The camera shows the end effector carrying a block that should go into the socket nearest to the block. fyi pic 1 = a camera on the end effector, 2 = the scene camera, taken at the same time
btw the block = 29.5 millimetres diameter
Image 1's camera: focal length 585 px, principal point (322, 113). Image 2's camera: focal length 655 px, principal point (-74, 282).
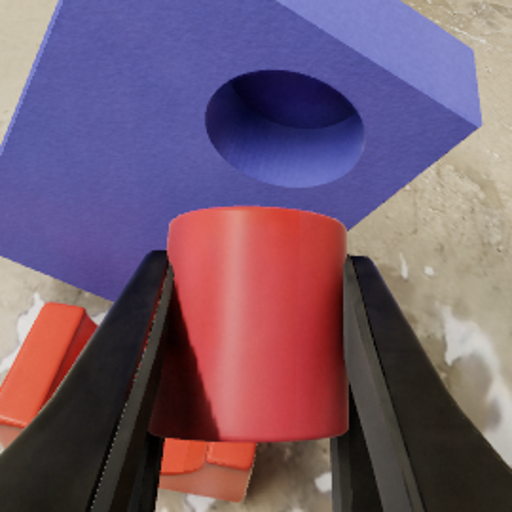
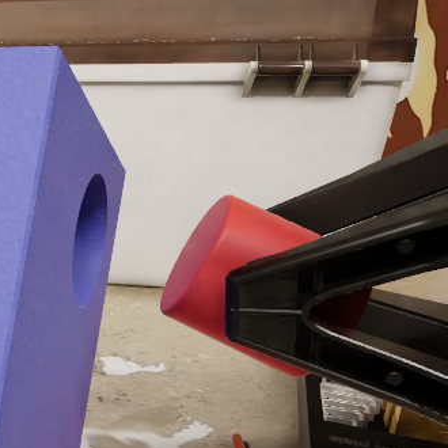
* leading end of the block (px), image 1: (259, 226)
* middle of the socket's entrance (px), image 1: (284, 133)
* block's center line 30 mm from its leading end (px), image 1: (249, 428)
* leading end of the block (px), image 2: (192, 253)
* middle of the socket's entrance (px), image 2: (91, 241)
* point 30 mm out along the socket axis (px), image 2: (230, 256)
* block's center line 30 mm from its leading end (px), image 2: (324, 316)
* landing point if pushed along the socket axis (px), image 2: (90, 242)
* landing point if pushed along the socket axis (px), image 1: (282, 134)
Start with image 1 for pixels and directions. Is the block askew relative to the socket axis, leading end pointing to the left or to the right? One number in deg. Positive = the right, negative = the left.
-11
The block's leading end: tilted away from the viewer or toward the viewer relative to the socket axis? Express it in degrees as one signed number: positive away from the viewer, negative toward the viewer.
-23
